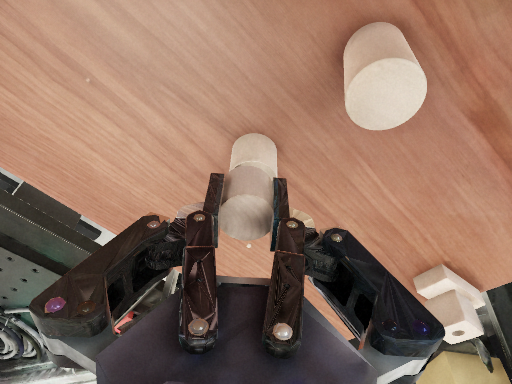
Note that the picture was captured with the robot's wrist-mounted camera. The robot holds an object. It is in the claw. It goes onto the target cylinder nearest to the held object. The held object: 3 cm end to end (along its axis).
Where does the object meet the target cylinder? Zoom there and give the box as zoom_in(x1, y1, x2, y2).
zoom_in(160, 100, 310, 250)
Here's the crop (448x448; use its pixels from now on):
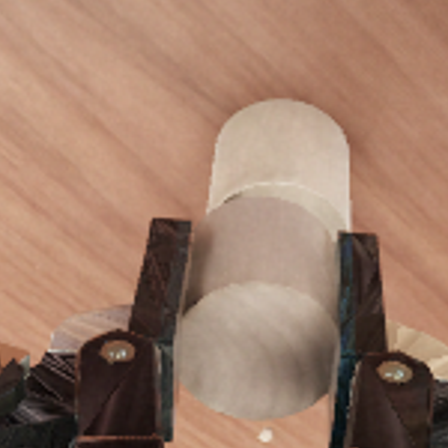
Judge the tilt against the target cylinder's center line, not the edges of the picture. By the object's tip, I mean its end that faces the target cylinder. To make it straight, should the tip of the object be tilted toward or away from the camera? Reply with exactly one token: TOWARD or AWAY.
TOWARD
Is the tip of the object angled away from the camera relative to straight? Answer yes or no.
yes
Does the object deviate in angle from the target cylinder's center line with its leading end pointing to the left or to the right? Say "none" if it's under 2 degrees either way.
none
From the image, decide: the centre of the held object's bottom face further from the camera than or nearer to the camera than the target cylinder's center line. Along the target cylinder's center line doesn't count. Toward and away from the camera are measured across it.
nearer
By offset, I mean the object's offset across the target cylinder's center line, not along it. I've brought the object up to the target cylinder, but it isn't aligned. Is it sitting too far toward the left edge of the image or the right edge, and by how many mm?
The left edge, 3 mm
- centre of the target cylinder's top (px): (277, 242)
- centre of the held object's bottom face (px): (261, 261)
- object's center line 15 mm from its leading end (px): (258, 306)
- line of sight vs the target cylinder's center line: 40 degrees
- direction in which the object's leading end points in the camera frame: [0.01, -0.53, 0.85]
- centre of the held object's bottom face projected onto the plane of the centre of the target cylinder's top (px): (263, 231)
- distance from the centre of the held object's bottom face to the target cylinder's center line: 4 mm
